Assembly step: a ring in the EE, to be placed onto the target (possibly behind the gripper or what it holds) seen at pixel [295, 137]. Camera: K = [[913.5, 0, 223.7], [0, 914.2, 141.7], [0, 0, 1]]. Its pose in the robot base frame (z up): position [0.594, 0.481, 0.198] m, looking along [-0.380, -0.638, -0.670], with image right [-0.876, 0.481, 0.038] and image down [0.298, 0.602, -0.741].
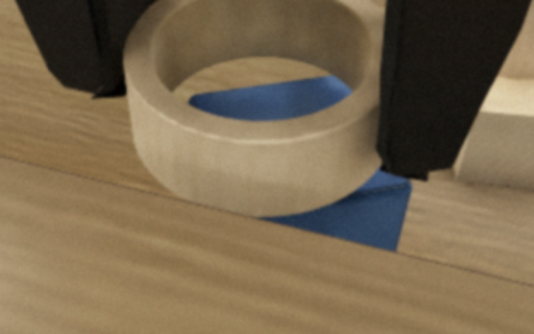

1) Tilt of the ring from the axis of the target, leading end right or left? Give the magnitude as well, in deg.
right, 4°

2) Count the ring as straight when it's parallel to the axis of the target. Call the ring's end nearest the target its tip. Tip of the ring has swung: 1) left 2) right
2

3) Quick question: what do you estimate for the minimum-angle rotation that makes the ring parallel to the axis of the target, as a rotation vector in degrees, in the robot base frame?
[-1, -4, 0]

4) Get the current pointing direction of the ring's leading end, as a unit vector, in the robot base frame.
[-0.07, 0.01, -1.00]

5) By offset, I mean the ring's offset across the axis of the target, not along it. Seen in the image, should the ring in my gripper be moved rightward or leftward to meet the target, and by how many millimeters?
Rightward, 5.6 mm

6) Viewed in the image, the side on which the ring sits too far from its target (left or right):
Left

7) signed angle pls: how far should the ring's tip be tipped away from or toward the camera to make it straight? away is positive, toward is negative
-2°

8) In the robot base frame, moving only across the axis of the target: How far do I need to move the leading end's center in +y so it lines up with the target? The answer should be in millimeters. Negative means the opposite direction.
+2.4

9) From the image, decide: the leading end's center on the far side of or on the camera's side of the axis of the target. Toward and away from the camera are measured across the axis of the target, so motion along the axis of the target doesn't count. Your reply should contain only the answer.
camera's side
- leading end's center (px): (262, 122)
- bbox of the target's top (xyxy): [184, 69, 418, 219]
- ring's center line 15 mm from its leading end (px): (261, 46)
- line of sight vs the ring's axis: 48°
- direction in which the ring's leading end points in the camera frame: [0.03, 0.72, 0.69]
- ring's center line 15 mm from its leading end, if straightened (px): (268, 44)
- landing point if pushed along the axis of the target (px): (260, 137)
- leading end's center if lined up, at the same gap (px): (297, 121)
